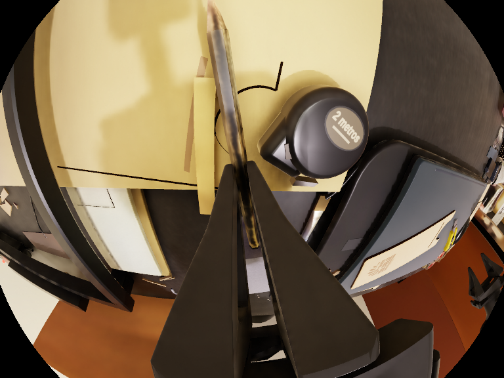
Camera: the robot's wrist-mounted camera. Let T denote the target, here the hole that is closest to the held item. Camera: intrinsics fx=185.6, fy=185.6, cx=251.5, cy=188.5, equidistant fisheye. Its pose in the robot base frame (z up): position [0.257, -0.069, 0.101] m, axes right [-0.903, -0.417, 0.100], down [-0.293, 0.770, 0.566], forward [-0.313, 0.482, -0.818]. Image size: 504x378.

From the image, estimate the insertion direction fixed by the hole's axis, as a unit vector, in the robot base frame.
[-0.53, 0.85, 0.00]

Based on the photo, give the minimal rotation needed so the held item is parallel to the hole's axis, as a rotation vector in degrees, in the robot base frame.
[6, 4, 0]

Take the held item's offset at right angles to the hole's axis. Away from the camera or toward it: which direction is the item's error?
Toward the camera.

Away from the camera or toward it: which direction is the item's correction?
Away from the camera.

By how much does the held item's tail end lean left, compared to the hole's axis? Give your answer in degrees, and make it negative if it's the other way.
0

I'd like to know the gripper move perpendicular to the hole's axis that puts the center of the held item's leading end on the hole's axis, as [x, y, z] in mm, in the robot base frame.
[0.1, 0.0, -1.6]

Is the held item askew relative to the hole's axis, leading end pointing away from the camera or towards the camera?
away
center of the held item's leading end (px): (254,243)
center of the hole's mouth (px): (254,245)
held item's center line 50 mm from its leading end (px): (244,191)
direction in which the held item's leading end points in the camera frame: [0.11, 0.74, 0.67]
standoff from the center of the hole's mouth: 3.6 mm
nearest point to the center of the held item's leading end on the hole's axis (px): (254,241)
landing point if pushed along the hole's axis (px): (255,246)
